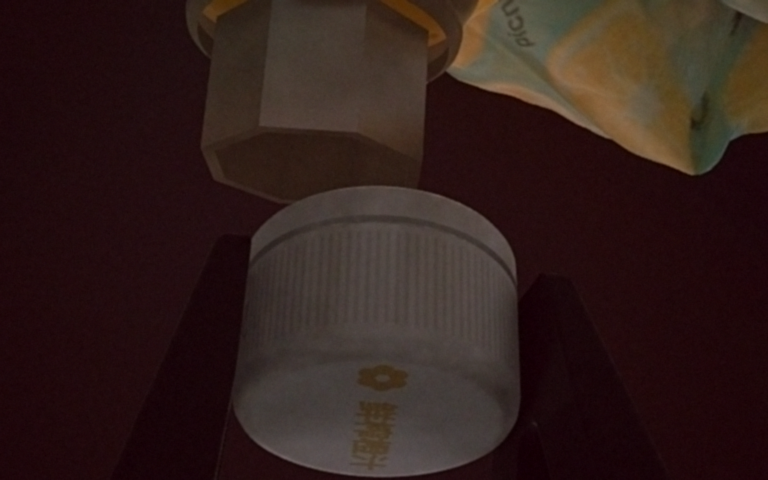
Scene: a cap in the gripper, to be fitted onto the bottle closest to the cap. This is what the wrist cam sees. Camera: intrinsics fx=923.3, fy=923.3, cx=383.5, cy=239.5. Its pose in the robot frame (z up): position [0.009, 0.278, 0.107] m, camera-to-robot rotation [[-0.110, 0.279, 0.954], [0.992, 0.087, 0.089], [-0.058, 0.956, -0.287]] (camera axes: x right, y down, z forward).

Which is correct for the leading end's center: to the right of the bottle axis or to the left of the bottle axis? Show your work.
Leading end at (380, 272), bottle at (313, 171)
Gap along the axis ≈ 9.8 mm
Pushed straight on, it lands at (385, 192)
Its miss has a component of 72.8 px to the right
Scale that way ≈ 8.6 px/mm
Offset = 72.8 / 8.6 = 8.5 mm
=> right
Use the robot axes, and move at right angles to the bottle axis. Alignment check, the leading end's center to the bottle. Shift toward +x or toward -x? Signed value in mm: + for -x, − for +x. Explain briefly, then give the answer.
Move to the right ≈ -8.5 mm, along [-0.05, 1.00, 0.00]
Move further from the camera ≈ -5.4 mm, along [1.00, 0.05, 0.00]
x: -8.5 × -0.05 + -5.4 × 1.0 = -5.0 mm
=> 5.0
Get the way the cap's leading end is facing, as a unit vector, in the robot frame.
[0.35, 0.01, -0.94]
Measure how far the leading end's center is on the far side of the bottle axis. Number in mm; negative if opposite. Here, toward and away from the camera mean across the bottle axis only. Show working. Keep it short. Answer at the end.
Leading end at (380, 272), bottle at (313, 171)
Gap along the axis ≈ 9.8 mm
Pushed straight on, it lands at (385, 192)
Its miss has a component of 15.9 px further from the camera
Scale that way ≈ 2.96 px/mm
Offset = 15.9 / 2.96 = 5.4 mm
=> 5.4
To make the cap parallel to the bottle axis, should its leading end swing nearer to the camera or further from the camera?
nearer
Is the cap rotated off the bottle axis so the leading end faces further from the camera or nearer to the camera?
further
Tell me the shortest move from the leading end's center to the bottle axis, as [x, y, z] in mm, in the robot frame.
[-4.9, -8.7, 0.0]
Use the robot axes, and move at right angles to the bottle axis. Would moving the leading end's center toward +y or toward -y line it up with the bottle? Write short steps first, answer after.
Move to the right ≈ -8.5 mm, along [-0.05, 1.00, 0.00]
Move further from the camera ≈ -5.4 mm, along [1.00, 0.05, 0.00]
y: -8.5 × 1.0 + -5.4 × 0.05 = -8.8 mm
=> -y
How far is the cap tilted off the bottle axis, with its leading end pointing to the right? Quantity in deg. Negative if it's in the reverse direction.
-1
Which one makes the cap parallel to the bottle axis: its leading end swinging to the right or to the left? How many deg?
1° right
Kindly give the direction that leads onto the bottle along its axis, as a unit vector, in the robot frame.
[0.00, 0.00, -1.00]
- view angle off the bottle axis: 69°
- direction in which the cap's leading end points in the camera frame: [0.02, -0.79, 0.61]
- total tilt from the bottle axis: 21°
